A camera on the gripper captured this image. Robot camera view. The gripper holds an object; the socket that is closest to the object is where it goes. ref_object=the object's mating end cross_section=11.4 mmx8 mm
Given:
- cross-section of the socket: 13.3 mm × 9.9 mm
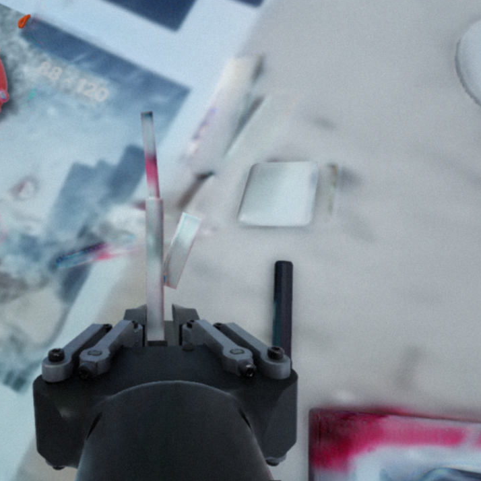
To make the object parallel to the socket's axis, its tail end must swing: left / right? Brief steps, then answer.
Leading end at (155, 337)
50 mm back along its center line: (153, 265)
If it were straight, that would be at (158, 266)
The difference has a component of 5.6 px left
At about 1.57 px/mm, that's 5.6 / 1.57 = 3.6 mm
Its tail end leans asin(3.6 / 50) = 4° that way, so its leading end points right
=> right
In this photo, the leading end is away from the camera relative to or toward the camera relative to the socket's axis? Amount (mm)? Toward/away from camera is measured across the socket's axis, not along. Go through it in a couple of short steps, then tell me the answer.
Leading end at (155, 337), socket at (157, 344)
Gap along the axis ≈ 5.5 mm
Pushed straight in, it lands at (155, 345)
Its miss has a component of 0.4 px toward the camera
Scale that way ≈ 0.83 px/mm
Offset = 0.4 / 0.83 = 0.5 mm
=> toward, 0.5 mm
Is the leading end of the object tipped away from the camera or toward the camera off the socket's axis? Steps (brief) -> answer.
If it were straight, the object would be seen about 59° from end-on
It's seen about 63° from end-on
Its tail end leans 63 - 59 = 4° away from the camera, so its leading end points toward the camera
=> toward
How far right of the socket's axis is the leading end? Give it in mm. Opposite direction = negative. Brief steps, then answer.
Leading end at (155, 337), socket at (157, 344)
Gap along the axis ≈ 5.5 mm
Pushed straight in, it lands at (155, 345)
Its miss has a component of 2.8 px left
Scale that way ≈ 1.49 px/mm
Offset = 2.8 / 1.49 = 1.9 mm
=> -1.9
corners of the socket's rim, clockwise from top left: (147, 340), (167, 340), (168, 349), (148, 348)
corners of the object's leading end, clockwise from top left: (146, 335), (163, 334), (164, 340), (147, 341)
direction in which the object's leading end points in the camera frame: [0.02, 0.98, 0.18]
